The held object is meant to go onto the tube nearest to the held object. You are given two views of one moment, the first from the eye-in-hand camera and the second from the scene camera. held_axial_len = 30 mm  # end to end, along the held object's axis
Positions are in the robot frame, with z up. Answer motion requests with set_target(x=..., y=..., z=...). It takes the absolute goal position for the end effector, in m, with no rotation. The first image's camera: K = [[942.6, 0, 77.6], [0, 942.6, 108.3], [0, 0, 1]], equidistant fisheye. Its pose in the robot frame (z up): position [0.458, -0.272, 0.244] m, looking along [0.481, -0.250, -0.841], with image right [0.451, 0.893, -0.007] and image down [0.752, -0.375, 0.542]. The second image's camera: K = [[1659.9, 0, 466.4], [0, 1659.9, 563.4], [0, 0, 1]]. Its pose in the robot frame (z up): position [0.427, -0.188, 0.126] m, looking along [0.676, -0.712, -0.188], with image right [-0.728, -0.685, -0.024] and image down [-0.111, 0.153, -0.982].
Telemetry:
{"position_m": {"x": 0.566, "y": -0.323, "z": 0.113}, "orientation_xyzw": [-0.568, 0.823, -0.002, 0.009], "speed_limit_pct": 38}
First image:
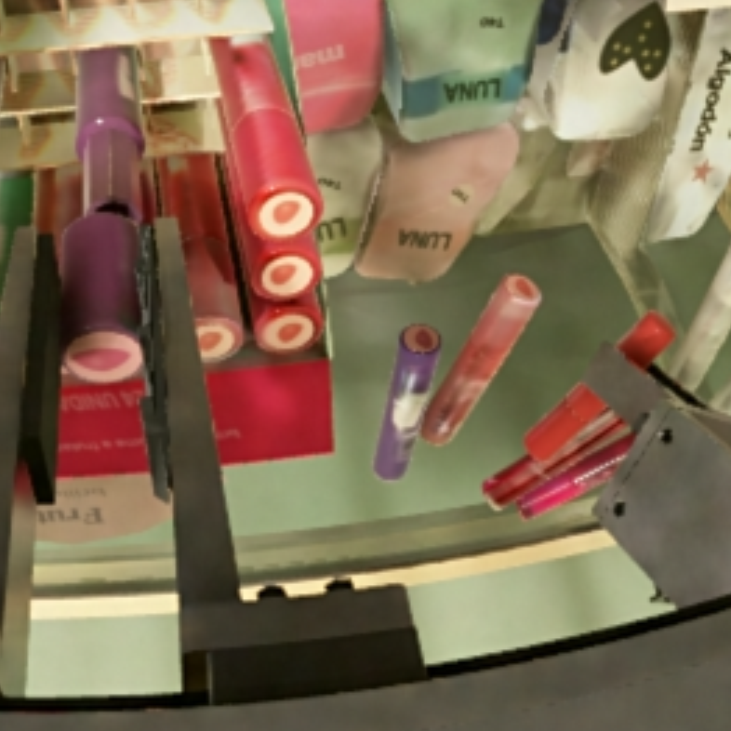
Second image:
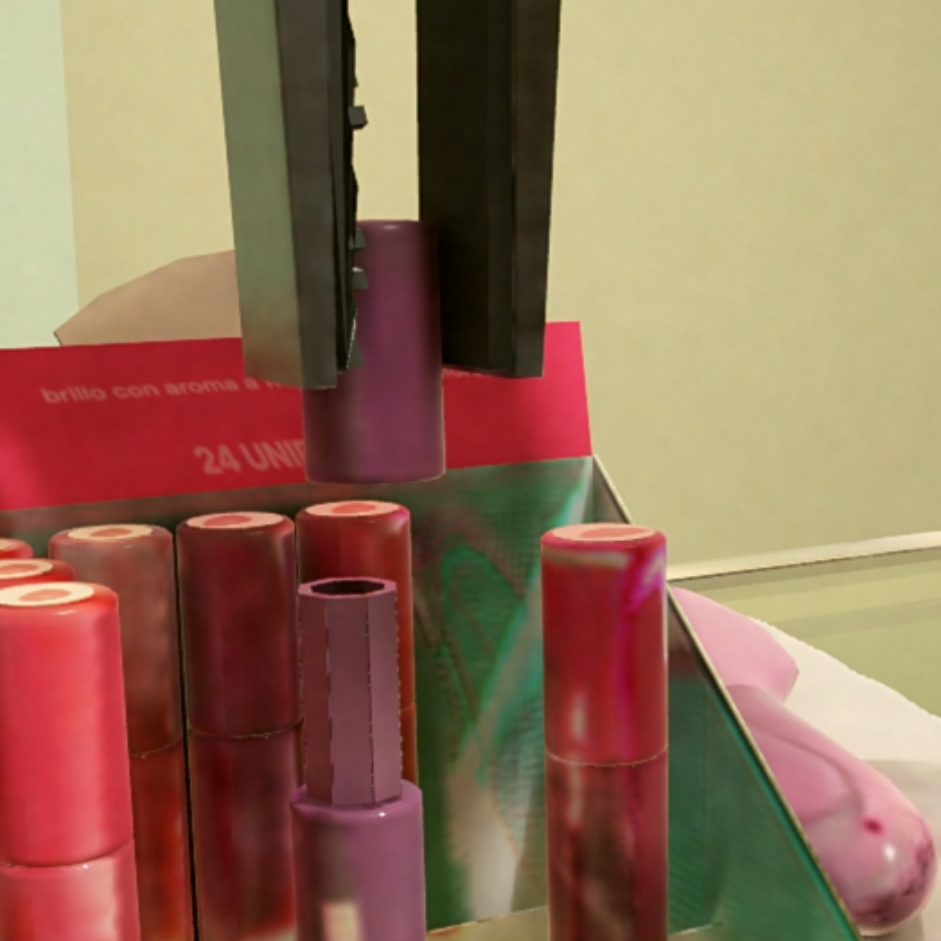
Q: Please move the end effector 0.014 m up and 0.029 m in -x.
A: set_target(x=0.537, y=-0.323, z=0.127)
